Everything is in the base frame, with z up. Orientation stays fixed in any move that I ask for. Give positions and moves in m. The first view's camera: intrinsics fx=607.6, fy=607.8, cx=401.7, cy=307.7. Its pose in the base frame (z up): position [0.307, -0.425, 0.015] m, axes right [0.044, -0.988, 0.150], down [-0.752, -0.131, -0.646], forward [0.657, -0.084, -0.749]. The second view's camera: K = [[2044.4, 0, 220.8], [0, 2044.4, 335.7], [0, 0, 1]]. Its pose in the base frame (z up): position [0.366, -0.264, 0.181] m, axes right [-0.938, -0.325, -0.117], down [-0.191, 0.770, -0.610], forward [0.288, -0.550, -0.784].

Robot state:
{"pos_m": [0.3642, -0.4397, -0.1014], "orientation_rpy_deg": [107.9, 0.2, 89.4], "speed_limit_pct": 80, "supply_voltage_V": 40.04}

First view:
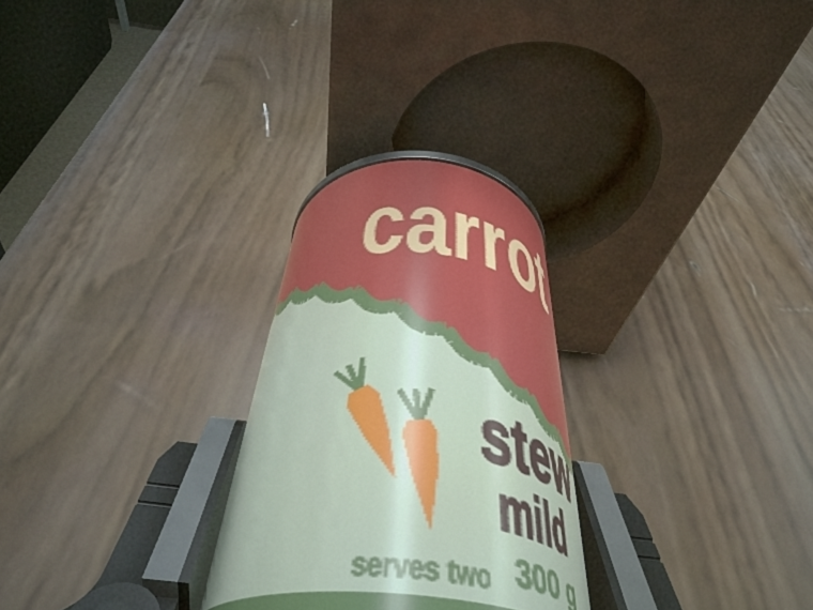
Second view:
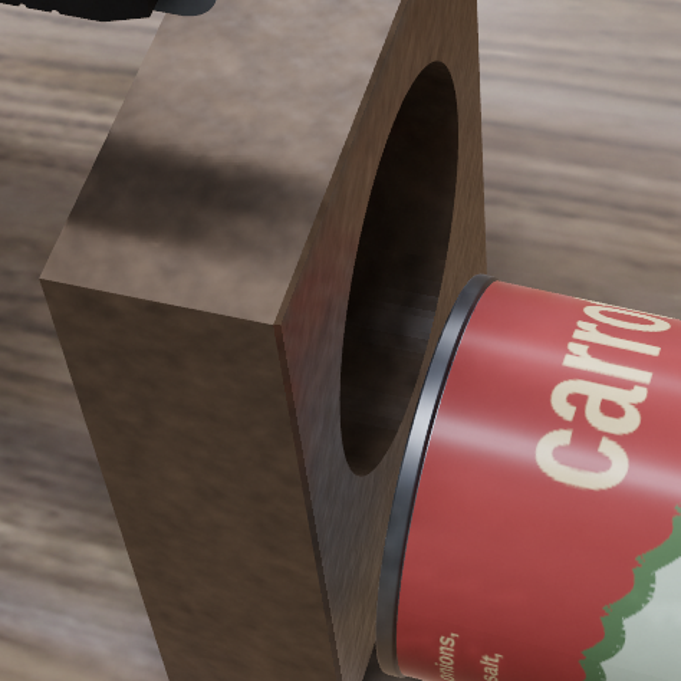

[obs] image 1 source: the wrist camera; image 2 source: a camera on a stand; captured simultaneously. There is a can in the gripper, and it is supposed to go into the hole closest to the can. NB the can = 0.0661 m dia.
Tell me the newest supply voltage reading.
40.04 V
